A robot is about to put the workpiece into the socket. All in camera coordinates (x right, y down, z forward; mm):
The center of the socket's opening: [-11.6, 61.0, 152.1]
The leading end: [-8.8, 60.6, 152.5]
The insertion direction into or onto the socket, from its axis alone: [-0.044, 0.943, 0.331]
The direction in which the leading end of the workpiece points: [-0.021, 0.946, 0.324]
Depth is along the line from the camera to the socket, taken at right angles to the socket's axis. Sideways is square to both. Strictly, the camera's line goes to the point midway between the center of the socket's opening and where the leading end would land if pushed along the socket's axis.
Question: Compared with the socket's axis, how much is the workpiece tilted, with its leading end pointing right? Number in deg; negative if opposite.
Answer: 1.3
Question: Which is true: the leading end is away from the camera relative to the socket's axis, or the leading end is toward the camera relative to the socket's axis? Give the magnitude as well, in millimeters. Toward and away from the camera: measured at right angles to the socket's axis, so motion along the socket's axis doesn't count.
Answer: 0 mm
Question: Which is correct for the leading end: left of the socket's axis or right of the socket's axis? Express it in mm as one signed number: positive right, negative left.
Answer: 3
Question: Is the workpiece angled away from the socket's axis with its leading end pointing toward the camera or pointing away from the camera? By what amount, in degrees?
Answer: 0.5° toward
